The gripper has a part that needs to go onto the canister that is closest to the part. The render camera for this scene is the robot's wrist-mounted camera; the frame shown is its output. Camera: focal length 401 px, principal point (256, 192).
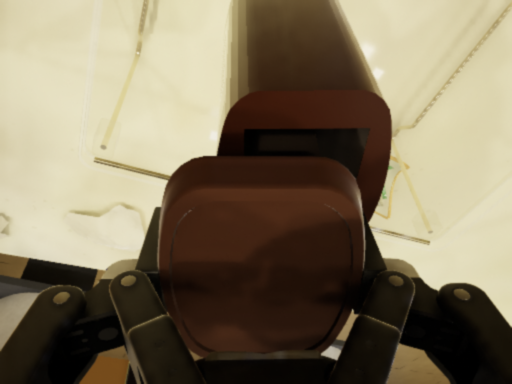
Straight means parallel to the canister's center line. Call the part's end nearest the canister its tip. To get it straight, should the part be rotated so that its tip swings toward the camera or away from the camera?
Toward the camera
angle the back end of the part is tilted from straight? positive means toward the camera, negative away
+6°
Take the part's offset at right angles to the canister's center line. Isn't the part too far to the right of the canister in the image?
No
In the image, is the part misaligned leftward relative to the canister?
Yes
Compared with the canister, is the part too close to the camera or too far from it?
Too far
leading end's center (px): (259, 265)
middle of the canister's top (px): (299, 194)
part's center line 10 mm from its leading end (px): (260, 287)
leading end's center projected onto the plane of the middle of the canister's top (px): (257, 216)
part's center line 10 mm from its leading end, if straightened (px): (261, 289)
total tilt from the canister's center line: 6 degrees
